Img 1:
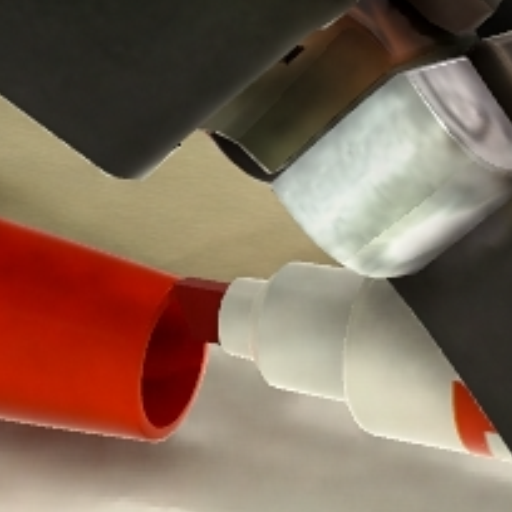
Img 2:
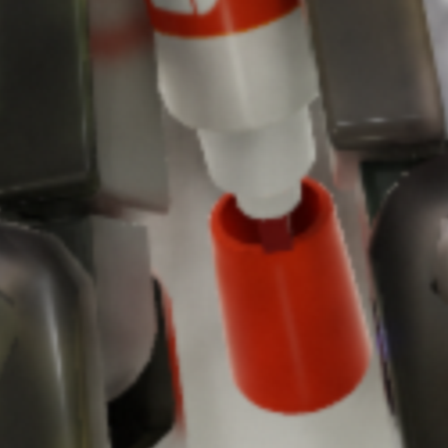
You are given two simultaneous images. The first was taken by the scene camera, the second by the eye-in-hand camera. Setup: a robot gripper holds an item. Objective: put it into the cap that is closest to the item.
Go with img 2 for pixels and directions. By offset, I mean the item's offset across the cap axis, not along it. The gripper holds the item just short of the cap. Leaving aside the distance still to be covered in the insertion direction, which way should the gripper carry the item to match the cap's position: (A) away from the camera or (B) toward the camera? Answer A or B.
A
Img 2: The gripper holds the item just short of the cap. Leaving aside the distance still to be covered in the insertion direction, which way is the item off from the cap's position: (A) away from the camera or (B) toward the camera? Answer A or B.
B
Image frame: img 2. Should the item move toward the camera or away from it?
away
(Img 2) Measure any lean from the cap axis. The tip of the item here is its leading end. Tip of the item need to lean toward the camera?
Yes
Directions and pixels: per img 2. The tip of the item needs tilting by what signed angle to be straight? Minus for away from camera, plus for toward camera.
+3°
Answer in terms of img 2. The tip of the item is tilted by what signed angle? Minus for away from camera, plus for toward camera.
-3°
